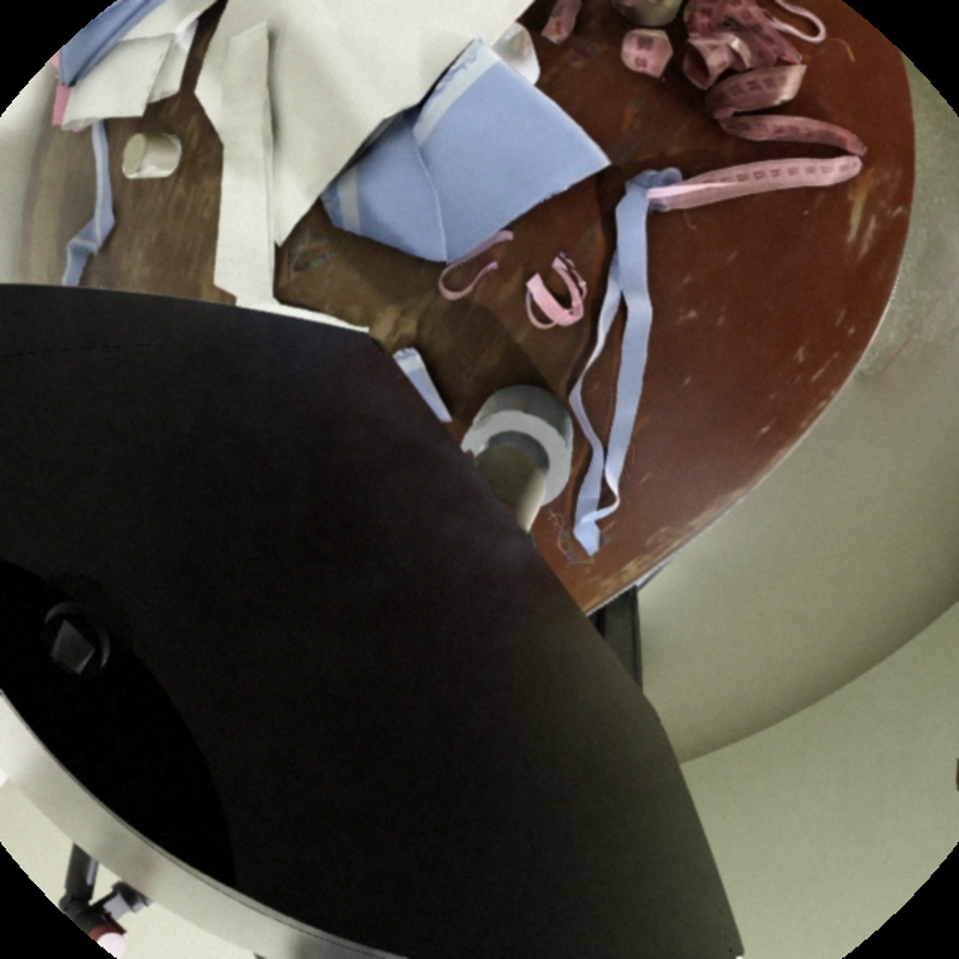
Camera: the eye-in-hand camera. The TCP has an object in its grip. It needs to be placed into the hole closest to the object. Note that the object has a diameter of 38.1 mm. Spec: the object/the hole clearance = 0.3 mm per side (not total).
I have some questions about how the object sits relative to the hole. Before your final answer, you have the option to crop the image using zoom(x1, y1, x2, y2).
zoom(410, 390, 590, 570)
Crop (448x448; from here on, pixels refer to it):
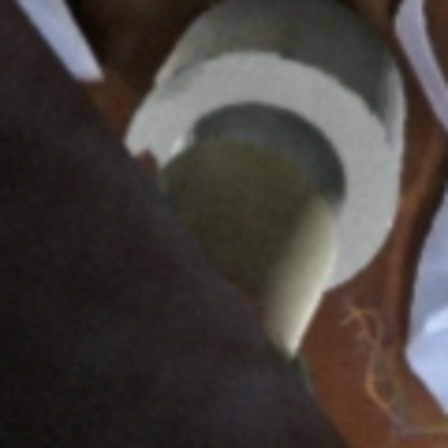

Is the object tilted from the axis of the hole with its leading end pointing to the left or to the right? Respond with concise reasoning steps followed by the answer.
Leading end at (242, 226)
10 mm back along its center line: (225, 252)
If it were straight, that would be at (232, 253)
The difference has a component of 7.5 px to the left
At about 5.44 px/mm, that's 7.5 / 5.44 = 1.4 mm
Its rear end leans asin(1.4 / 10) = 8° that way, so its leading end points to the right
Answer: Right

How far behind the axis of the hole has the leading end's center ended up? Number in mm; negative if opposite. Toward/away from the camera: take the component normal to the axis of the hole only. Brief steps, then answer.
Leading end at (242, 226), hole at (256, 184)
Gap along the axis ≈ 26.0 mm
Pushed straight in, it lands at (262, 165)
Its miss has a component of 20.1 px toward the viewer
Scale that way ≈ 4.08 px/mm
Offset = 20.1 / 4.08 = 4.9 mm
Answer: -4.9

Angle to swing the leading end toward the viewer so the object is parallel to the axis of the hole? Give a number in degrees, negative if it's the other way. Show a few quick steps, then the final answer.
Leading end at (242, 226)
10 mm back along its center line: (225, 252)
If it were straight, that would be at (232, 253)
The difference has a component of 1.6 px away from the viewer
At about 4.54 px/mm, that's 1.6 / 4.54 = 0.4 mm
Its rear end leans asin(0.4 / 10) = 2° that way, so its leading end points toward the viewer
Answer: -2

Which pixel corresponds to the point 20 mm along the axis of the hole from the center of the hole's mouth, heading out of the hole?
(241, 231)

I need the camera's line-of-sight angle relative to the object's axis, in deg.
35

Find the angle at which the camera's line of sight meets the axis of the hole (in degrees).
30

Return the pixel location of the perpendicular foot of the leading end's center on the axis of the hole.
(236, 247)
